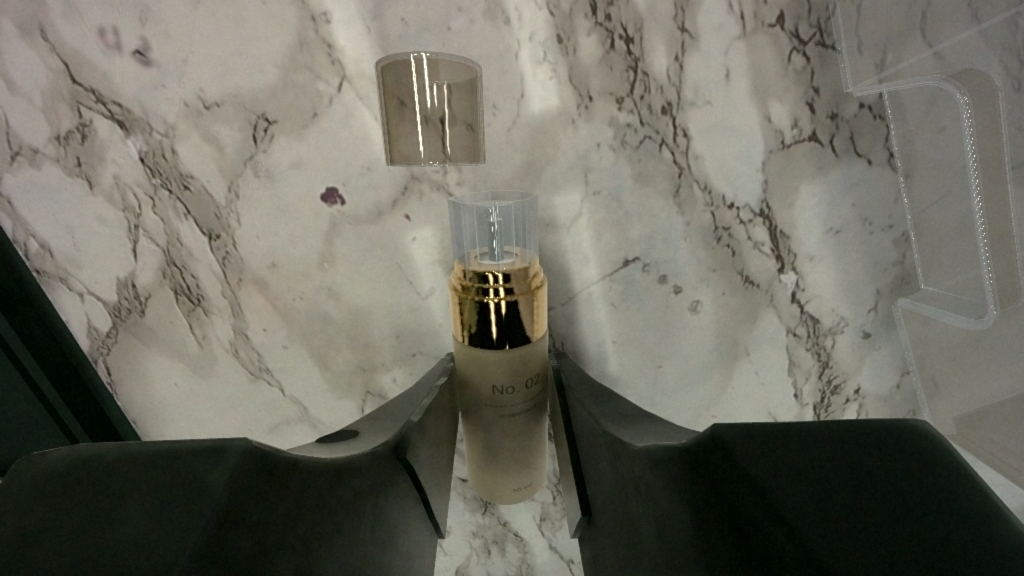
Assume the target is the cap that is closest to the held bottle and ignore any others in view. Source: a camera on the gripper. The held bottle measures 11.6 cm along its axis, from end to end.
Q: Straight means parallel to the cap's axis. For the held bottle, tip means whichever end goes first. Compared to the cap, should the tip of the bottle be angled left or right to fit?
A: Right.

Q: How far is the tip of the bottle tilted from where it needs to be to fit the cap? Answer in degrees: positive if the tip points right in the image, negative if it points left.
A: -2°

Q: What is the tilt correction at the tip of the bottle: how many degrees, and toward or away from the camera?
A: 5° away from the camera

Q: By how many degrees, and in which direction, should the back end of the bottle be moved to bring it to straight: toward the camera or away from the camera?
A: 5°, toward the camera

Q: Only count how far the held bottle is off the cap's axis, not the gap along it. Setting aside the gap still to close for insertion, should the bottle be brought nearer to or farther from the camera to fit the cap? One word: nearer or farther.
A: farther

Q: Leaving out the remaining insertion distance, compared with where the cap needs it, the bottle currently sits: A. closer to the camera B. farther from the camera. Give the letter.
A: A

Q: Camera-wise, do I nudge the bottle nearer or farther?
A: farther

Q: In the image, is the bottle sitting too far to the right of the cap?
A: Yes

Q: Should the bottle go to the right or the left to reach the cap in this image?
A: The left

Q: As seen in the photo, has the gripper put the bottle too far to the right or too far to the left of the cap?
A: It has put it too far to the right.
